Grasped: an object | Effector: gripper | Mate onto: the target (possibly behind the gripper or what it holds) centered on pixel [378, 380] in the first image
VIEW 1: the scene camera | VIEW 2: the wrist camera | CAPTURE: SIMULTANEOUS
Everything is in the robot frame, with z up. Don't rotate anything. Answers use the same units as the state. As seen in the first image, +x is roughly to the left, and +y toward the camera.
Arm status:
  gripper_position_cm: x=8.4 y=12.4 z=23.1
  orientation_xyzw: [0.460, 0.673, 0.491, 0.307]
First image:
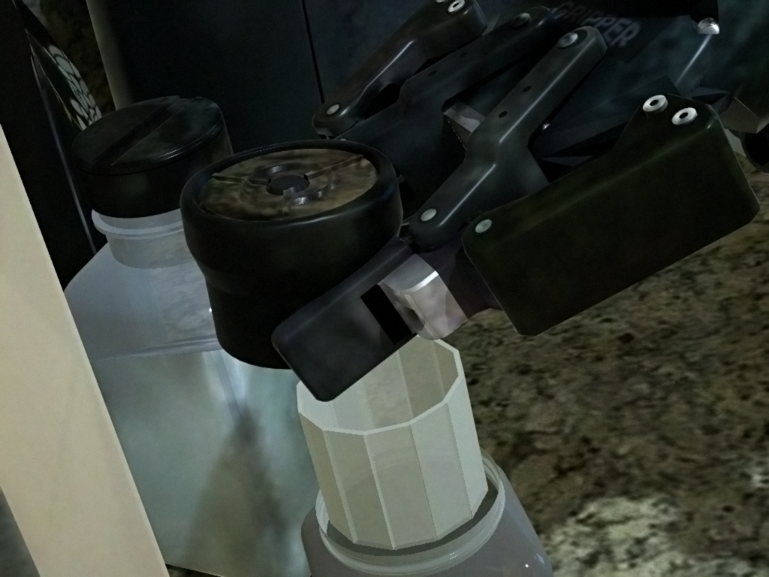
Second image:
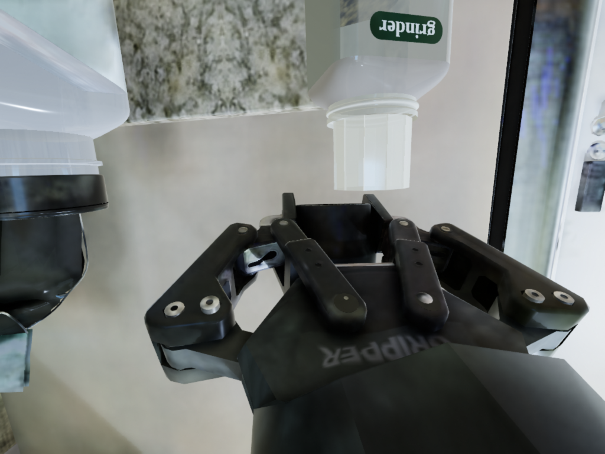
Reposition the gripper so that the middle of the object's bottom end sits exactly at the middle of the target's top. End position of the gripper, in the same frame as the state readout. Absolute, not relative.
x=6.9 y=14.1 z=22.2
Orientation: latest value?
[0.460, 0.673, 0.491, 0.307]
